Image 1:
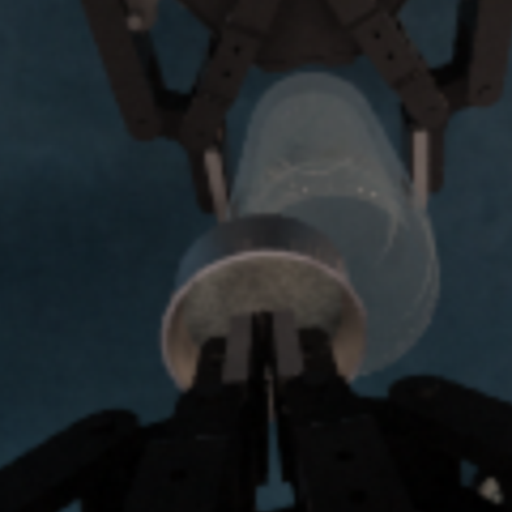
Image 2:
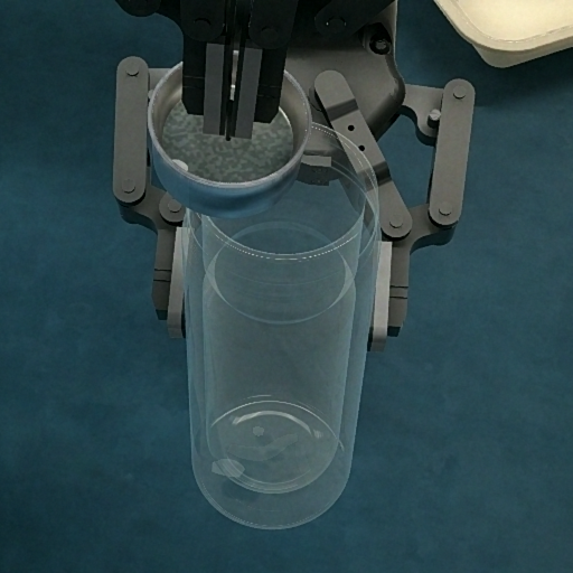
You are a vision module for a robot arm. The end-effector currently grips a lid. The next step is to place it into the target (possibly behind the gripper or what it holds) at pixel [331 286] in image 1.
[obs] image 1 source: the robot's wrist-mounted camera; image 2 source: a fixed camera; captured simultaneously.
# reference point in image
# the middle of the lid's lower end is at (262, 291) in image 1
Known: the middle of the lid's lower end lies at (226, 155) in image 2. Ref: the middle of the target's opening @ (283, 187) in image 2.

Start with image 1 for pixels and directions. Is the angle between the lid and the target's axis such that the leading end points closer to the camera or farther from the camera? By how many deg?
Closer, 9 deg
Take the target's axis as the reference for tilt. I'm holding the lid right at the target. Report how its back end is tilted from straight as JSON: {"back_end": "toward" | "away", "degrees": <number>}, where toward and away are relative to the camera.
{"back_end": "away", "degrees": 9}
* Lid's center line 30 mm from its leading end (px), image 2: (231, 101)
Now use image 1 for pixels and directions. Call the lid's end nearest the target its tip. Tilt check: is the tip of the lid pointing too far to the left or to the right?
left
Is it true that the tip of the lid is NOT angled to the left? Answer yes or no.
no
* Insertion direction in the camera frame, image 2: [-0.03, 0.60, 0.80]
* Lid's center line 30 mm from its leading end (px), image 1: (267, 364)
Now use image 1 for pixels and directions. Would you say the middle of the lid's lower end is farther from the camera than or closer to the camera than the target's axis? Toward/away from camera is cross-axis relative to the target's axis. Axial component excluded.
Closer
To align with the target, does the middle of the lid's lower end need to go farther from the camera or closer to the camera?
Farther
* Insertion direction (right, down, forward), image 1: [0.01, -0.25, 0.97]
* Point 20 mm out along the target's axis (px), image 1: (335, 319)
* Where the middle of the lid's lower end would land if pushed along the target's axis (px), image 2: (226, 172)
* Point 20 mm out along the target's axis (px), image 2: (285, 145)
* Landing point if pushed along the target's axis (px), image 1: (263, 277)
